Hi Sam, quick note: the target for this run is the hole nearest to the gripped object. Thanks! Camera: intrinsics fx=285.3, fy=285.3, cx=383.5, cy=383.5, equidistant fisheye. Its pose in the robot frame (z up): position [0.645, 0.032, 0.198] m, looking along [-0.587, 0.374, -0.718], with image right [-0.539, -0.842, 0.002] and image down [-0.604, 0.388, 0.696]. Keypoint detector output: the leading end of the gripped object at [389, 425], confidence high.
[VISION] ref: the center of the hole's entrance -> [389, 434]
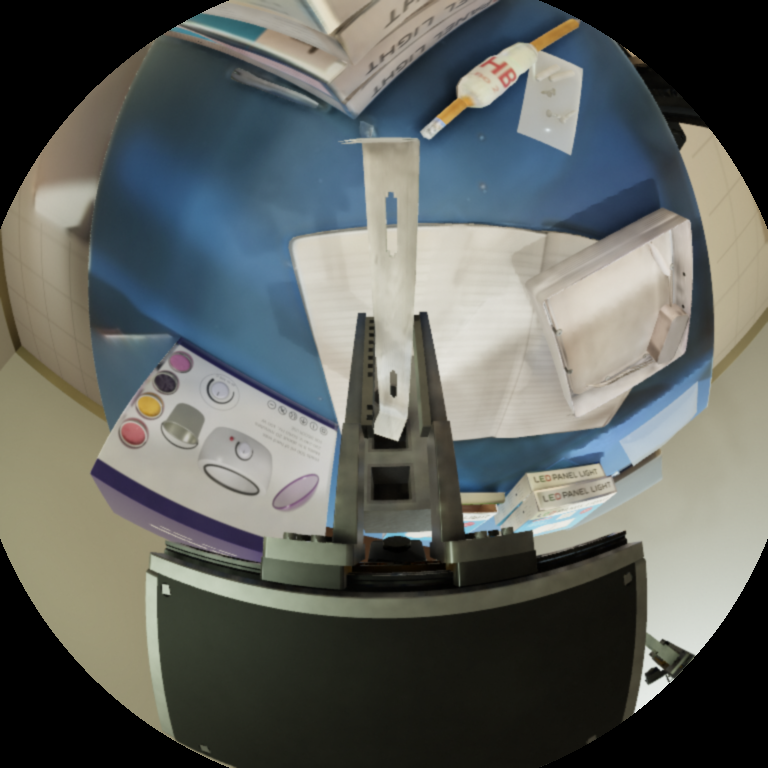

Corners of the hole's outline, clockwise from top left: [372, 421], [406, 421], [408, 448], [371, 449]
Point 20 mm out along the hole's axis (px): [389, 415]
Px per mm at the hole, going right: 1.5
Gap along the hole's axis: 6.6 mm
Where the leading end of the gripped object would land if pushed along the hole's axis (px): [389, 431]
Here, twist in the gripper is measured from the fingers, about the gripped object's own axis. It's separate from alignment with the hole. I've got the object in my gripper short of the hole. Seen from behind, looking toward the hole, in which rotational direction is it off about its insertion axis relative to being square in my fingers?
Clockwise
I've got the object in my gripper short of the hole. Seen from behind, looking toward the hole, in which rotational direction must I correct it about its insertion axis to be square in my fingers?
Counter-clockwise
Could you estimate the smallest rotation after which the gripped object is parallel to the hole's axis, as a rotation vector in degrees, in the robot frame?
[4, 6, 0]
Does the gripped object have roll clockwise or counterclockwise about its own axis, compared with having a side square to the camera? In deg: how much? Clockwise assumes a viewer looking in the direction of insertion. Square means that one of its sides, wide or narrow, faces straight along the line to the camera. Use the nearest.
Clockwise, 22°
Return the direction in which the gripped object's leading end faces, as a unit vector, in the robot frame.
[-0.85, 0.51, -0.13]
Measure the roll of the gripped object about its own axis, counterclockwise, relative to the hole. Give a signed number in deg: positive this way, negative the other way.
-22
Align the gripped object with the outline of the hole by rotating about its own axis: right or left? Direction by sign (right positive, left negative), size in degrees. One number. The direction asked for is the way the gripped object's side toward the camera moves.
22
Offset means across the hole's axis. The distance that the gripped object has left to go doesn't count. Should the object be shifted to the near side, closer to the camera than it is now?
Yes
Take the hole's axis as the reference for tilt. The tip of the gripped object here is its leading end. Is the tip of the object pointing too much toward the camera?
No
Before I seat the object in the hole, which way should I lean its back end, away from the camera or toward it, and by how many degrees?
Away from the camera, by 8 degrees.
